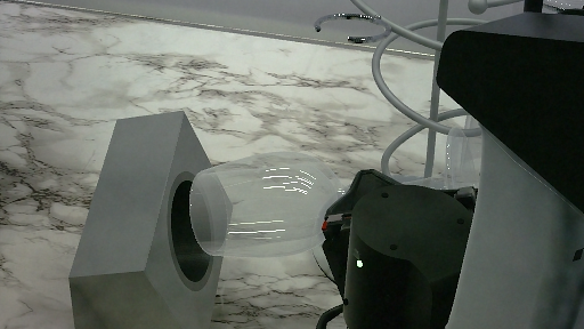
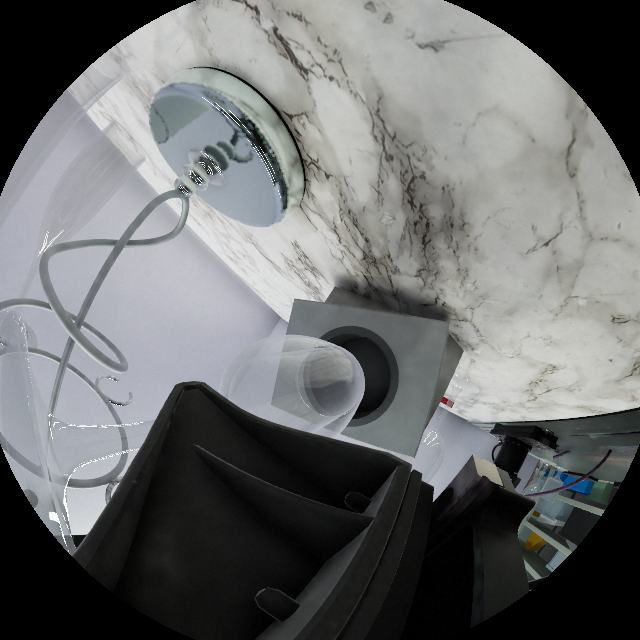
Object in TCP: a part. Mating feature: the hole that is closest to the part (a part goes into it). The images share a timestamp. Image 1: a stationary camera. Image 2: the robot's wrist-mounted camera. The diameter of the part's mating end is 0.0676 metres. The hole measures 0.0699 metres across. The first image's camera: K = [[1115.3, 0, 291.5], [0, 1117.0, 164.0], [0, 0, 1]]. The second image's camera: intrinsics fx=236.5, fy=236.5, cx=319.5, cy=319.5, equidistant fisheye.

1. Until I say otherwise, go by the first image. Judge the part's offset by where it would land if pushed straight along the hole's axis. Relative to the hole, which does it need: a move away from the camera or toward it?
toward

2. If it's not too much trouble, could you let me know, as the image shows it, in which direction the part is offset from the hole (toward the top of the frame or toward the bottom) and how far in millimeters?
Toward the top of the frame, 11.3 mm

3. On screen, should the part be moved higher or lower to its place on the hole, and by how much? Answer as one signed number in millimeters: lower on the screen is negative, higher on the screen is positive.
-11.3 mm

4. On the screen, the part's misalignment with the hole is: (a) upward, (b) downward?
(a) upward

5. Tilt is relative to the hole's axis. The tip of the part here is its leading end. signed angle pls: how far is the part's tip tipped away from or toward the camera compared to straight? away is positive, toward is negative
+4.7°
